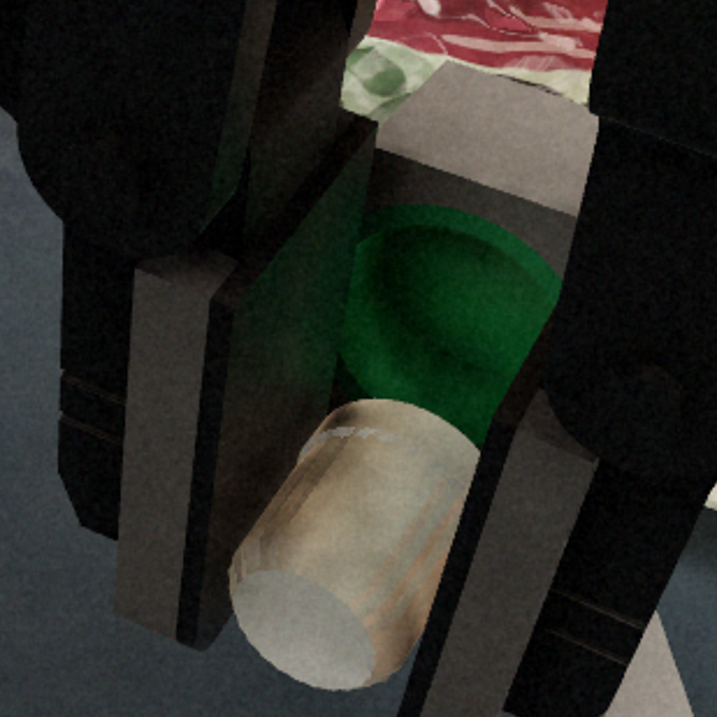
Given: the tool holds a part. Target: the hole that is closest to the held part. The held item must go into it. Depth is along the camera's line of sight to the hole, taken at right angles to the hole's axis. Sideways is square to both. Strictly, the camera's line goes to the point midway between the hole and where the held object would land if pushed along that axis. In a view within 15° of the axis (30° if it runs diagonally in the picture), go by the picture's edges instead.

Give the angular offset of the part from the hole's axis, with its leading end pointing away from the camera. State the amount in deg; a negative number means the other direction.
-5
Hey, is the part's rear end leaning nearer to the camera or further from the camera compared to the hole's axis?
Further
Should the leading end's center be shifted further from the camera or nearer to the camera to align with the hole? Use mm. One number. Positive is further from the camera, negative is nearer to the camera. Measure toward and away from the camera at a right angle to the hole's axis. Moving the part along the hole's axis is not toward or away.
-8.4
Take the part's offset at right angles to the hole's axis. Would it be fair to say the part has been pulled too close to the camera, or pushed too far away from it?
pushed
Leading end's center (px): (407,477)
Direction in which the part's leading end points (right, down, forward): [0.38, -0.63, 0.68]
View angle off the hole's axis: 40°
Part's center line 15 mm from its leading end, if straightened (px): (324,594)
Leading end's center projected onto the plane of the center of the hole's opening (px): (440,431)
